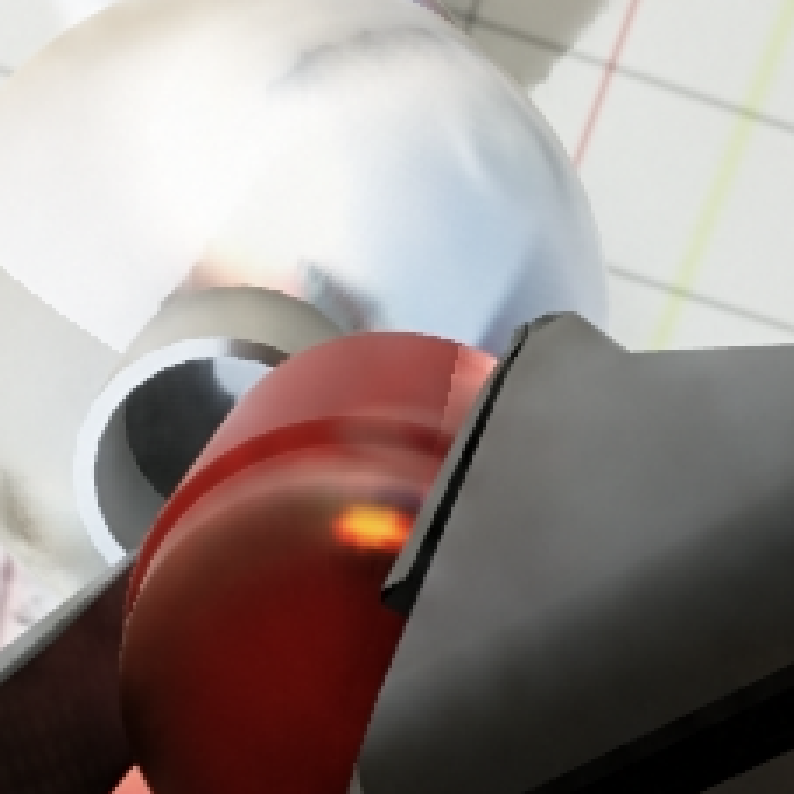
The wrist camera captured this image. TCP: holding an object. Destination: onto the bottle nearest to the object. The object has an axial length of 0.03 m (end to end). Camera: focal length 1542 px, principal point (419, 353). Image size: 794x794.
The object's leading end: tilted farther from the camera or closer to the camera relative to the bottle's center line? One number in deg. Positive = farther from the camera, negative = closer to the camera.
0
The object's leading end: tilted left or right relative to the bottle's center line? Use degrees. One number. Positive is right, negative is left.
6
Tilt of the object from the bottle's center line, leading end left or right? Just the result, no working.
Right
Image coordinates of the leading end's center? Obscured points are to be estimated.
(399, 514)
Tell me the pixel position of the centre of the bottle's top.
(222, 478)
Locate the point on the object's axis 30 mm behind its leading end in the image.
(343, 715)
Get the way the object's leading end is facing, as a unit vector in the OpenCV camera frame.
[0.09, -0.26, 0.96]
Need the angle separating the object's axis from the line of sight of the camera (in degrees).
22°
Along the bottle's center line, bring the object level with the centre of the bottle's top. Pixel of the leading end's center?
(399, 483)
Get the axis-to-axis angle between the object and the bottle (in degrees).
6°
